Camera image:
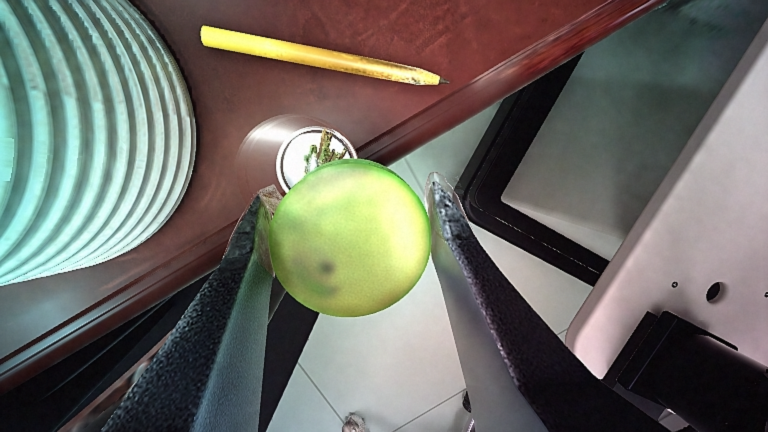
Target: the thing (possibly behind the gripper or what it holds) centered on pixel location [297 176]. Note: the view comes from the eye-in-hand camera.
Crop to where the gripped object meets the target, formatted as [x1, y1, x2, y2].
[200, 60, 520, 380]
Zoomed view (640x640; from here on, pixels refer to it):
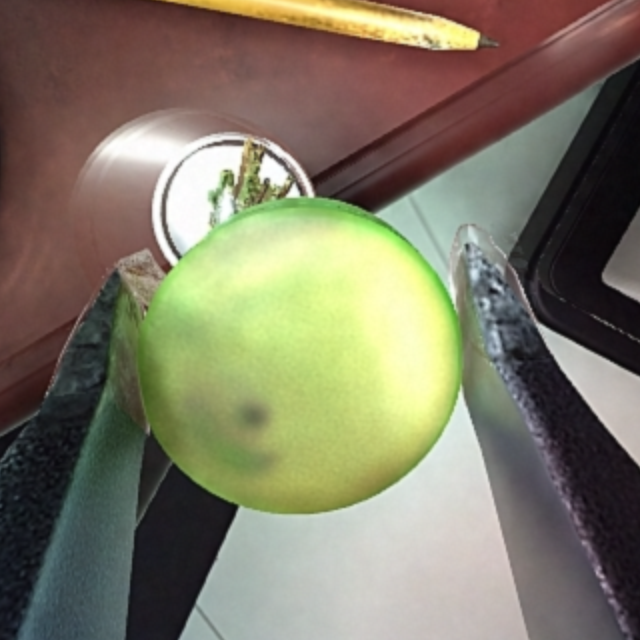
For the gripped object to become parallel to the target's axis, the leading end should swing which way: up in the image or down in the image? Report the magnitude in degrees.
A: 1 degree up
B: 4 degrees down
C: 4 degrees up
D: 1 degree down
B
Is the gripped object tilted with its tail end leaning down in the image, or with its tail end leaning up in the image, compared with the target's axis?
down
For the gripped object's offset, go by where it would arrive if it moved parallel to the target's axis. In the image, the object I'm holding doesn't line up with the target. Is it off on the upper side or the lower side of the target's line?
lower
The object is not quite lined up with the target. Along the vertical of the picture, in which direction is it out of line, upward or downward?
Downward
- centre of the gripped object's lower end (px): (305,338)
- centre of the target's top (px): (194,233)
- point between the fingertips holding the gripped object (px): (299,286)
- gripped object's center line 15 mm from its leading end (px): (307,367)
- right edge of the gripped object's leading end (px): (442,334)
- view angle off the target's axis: 10 degrees
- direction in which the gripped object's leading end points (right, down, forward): [-0.12, -0.26, 0.96]
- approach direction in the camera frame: [-0.12, -0.20, 0.97]
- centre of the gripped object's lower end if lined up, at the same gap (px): (185,238)
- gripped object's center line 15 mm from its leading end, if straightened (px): (307,361)
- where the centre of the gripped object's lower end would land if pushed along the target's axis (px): (304,325)
